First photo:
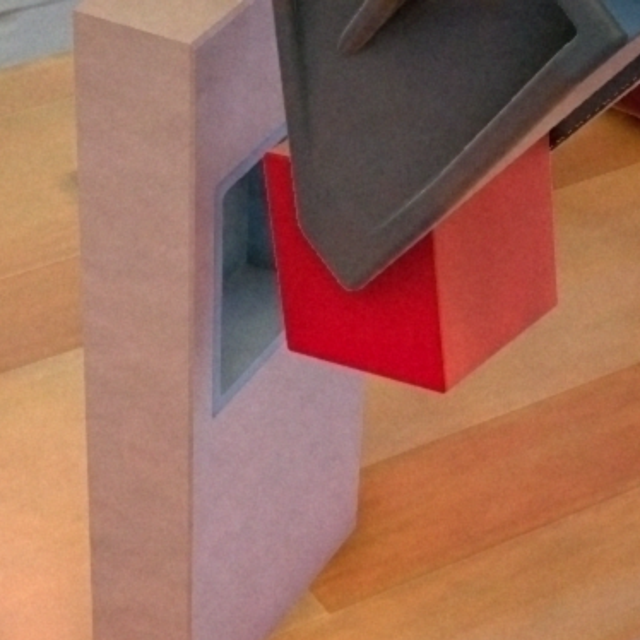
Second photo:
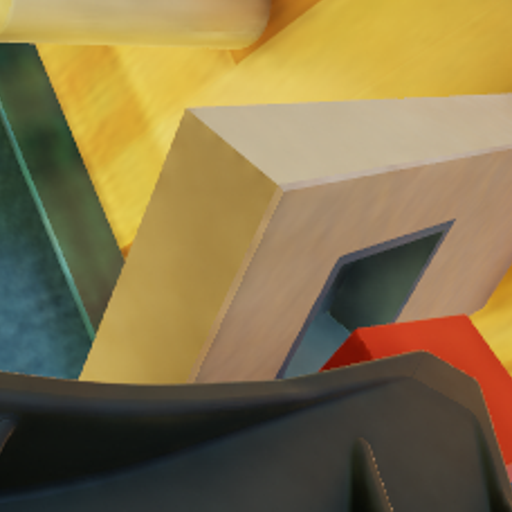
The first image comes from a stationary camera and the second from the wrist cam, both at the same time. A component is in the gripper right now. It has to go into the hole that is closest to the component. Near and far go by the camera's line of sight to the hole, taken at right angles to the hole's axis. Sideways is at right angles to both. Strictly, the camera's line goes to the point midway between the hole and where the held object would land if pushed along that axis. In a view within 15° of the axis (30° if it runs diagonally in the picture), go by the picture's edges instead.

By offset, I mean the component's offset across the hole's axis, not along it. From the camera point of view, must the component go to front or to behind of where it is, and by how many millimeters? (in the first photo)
To behind, 6.9 mm
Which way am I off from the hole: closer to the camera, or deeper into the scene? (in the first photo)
Closer to the camera.
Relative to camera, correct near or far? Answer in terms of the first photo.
Far
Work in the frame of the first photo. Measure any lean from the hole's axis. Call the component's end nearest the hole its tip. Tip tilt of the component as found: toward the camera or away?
As found, the tip is tilted 15° away from the camera.
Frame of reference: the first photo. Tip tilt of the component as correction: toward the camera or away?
As correction, the tip should be tilted 15° toward the camera.
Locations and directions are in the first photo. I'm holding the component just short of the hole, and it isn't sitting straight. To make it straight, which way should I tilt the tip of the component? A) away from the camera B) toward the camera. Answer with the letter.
B
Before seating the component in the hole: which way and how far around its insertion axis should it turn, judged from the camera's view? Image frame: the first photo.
counterclockwise 2°
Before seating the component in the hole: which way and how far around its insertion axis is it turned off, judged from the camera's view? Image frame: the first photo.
clockwise 2°
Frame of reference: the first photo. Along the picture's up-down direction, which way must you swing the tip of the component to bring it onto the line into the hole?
Upward
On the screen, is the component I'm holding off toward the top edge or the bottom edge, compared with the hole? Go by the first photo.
top
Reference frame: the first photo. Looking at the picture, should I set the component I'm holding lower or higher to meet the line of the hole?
lower
